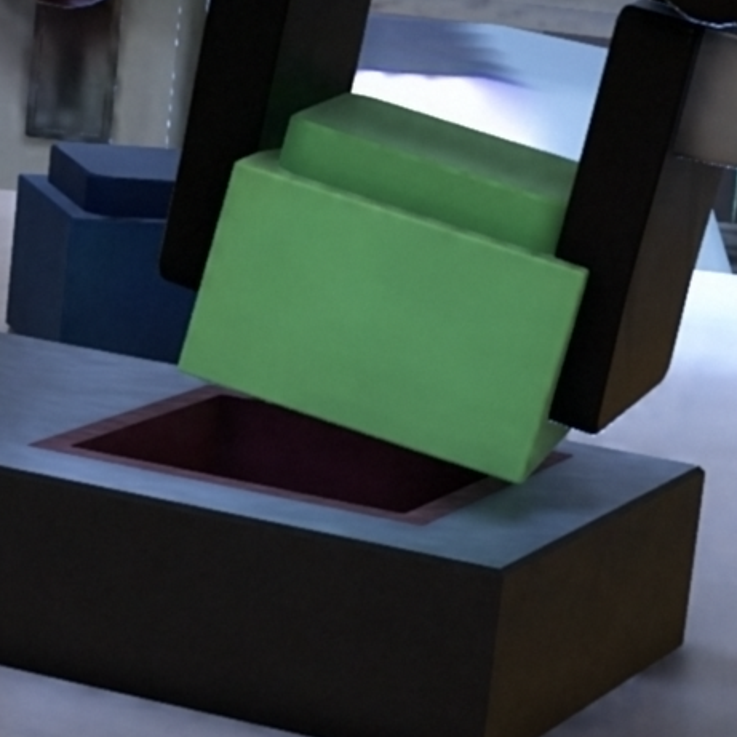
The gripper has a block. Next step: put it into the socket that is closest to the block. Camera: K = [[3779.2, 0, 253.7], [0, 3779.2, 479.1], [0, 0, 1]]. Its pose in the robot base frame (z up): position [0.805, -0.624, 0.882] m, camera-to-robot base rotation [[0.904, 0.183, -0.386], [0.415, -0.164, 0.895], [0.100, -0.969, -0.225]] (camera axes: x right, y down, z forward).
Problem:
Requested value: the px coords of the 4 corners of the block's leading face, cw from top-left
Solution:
[175, 371], [260, 320], [578, 424], [520, 486]
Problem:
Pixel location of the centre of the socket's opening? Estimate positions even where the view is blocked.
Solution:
[307, 450]
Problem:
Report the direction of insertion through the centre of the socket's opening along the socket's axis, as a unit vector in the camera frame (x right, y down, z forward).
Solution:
[-0.10, 0.97, 0.22]
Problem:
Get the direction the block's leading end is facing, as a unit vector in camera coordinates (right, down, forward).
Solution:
[-0.27, 0.93, 0.24]
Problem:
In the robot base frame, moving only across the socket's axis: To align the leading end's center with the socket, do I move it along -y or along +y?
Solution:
-y
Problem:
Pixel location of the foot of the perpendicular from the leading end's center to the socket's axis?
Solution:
[314, 387]
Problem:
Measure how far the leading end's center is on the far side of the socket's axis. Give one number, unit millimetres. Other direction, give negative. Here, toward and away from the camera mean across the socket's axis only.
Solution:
-1.6
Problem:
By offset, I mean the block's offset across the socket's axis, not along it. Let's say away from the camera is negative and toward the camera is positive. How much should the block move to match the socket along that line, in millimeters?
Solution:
-1.6 mm
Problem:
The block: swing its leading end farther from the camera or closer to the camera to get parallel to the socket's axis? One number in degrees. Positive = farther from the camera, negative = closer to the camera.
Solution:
-1
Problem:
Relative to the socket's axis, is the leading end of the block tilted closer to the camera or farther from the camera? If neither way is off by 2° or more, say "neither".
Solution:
neither
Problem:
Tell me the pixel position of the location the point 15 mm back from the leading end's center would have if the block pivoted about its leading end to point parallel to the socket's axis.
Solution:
[402, 234]
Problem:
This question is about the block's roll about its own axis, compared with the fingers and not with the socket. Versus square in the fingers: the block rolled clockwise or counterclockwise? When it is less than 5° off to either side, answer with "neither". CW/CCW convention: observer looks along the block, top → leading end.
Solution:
Counterclockwise
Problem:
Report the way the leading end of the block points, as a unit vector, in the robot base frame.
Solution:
[-0.17, -0.05, -0.99]
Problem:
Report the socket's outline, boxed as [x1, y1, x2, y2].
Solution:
[67, 393, 536, 514]
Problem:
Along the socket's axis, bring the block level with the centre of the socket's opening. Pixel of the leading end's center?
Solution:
[377, 461]
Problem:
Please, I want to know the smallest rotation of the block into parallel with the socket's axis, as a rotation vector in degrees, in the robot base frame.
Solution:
[3, -10, 0]
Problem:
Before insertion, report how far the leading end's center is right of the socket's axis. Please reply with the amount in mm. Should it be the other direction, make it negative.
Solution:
6.3
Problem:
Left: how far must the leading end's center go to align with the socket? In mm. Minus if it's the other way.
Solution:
6.3
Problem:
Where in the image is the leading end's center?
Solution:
[384, 398]
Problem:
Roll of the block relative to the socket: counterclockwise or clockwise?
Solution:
Counterclockwise
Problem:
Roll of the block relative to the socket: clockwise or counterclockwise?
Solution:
Counterclockwise
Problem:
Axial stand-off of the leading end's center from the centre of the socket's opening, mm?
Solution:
5.8 mm
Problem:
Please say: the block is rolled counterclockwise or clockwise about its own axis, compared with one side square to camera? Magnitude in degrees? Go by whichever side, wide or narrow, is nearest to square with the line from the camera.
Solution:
9° clockwise
